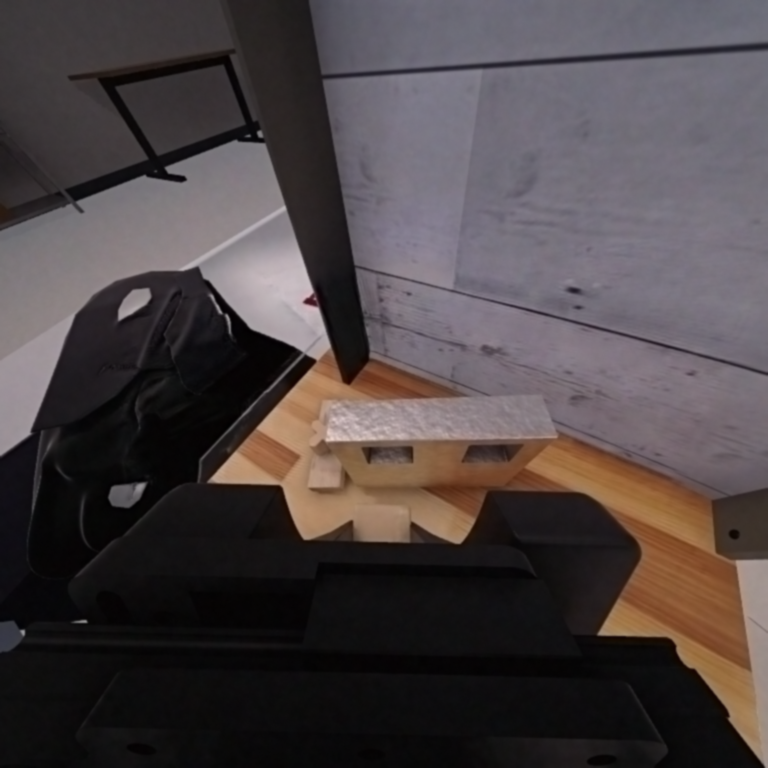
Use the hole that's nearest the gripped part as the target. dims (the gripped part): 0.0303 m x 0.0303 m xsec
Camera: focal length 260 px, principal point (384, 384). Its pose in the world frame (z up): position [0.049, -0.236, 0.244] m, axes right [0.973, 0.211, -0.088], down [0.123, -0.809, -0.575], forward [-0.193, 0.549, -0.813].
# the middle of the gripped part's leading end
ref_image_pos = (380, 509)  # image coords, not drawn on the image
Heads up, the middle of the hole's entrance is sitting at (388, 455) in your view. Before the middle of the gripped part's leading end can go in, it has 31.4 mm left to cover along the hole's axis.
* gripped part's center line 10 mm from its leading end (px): (379, 528)
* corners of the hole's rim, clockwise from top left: (360, 447), (413, 446), (413, 463), (368, 464)
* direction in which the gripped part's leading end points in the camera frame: [0.02, -0.81, 0.59]
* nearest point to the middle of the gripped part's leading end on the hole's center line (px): (388, 508)
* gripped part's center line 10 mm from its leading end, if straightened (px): (380, 528)
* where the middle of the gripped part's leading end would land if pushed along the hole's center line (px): (381, 456)

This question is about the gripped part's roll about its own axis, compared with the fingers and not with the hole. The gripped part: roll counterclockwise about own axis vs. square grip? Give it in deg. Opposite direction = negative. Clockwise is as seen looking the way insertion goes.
-6

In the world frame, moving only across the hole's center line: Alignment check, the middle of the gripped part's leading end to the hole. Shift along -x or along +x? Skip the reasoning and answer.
+x

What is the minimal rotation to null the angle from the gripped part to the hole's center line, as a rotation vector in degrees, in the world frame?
[1, 0, 0]

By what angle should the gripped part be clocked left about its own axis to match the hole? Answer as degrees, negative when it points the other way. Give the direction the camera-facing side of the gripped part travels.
12

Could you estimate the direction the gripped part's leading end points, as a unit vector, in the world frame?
[-0.19, 0.98, -0.01]

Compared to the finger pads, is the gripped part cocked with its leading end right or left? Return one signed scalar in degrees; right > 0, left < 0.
0

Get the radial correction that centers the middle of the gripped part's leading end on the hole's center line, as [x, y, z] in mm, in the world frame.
[4.6, 0.9, 0.2]
